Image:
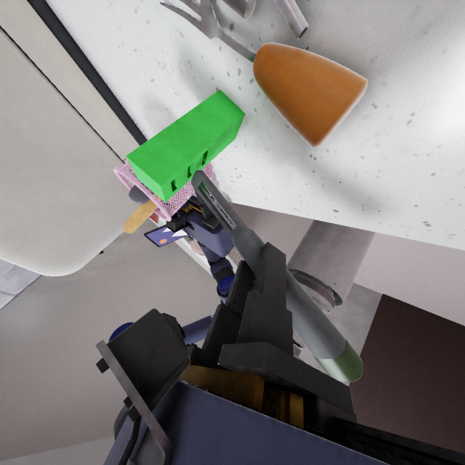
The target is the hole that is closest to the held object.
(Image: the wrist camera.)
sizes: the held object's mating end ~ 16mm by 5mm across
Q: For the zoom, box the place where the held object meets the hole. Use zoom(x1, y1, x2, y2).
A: zoom(170, 130, 270, 230)
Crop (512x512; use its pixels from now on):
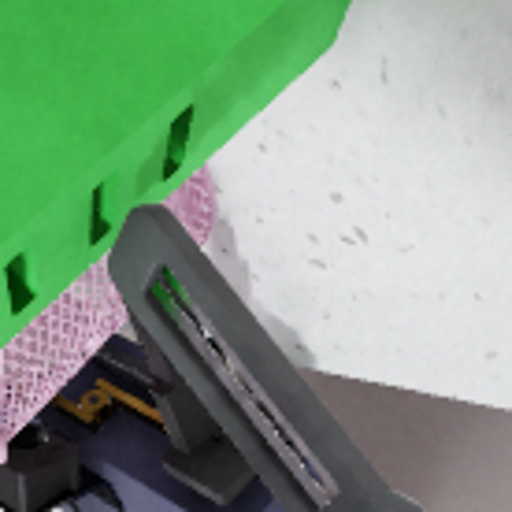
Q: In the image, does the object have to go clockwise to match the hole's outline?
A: No.
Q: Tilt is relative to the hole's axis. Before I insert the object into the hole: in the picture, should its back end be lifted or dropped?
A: Lifted
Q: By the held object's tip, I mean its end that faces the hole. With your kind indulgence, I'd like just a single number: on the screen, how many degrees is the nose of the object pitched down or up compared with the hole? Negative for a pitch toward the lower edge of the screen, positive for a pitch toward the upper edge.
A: +10°
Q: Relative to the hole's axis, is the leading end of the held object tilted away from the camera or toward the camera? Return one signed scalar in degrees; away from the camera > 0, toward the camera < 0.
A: 13
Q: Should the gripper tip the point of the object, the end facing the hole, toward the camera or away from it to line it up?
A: Toward the camera
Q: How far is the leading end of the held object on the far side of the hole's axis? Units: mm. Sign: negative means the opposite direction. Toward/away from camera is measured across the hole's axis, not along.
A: -0.1
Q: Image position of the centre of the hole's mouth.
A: [103, 210]
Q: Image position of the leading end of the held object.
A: [127, 231]
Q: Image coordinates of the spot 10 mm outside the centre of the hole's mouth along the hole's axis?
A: [152, 254]
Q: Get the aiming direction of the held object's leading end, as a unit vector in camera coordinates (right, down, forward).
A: [-0.61, -0.79, 0.12]
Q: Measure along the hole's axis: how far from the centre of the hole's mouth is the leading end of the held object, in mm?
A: 4.9 mm
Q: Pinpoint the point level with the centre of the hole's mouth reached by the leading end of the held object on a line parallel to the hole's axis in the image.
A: [103, 210]
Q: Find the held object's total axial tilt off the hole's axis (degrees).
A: 16°
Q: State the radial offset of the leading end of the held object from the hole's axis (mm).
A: 0.1 mm
